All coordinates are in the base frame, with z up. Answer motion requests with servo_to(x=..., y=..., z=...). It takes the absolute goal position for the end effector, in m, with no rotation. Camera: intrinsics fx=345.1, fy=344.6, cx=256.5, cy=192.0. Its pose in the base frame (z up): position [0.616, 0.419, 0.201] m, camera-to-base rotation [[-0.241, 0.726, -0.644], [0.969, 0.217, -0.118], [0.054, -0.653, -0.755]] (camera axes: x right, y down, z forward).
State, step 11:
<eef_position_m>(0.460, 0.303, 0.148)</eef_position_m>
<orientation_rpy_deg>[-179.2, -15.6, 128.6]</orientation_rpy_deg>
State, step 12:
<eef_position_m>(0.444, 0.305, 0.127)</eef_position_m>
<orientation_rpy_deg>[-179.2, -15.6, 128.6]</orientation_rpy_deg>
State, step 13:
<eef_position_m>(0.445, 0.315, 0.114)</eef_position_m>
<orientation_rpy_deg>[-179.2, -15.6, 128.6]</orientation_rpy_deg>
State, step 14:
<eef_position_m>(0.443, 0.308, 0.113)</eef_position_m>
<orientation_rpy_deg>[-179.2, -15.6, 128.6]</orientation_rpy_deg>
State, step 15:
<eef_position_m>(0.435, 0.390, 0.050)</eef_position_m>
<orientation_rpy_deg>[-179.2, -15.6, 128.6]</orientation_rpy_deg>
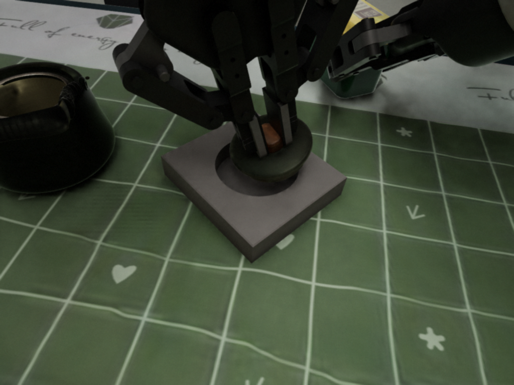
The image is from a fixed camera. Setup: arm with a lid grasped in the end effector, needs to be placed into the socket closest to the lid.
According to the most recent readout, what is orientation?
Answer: [-179.2, -15.6, 128.6]

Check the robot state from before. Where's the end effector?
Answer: (0.435, 0.390, 0.050)

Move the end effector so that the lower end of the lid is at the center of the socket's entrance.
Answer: servo_to(x=0.440, y=0.380, z=0.042)

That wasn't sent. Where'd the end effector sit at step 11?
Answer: (0.460, 0.303, 0.148)
